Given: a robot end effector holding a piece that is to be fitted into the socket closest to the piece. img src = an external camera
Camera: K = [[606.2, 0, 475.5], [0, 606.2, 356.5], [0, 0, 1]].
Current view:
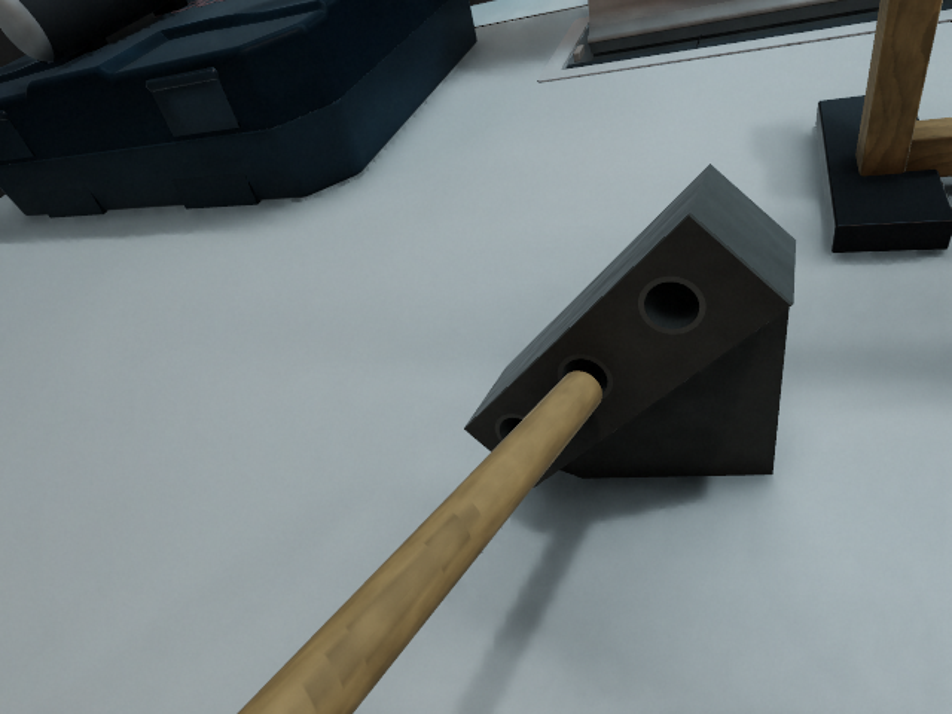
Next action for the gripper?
Swing the piece's back end 9 degrees right and 6 degrees to the far side, pivoting on its leading end. Shift the piece 0.6 mm left and 1.6 mm to the far side. Then push it straight in.
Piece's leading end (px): (583, 388)
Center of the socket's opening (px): (584, 378)
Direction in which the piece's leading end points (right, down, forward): [0.51, -0.38, 0.77]
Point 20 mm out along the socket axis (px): (551, 444)
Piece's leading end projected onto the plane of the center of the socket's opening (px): (590, 373)
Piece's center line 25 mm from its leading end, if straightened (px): (538, 480)
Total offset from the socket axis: 1.8 mm
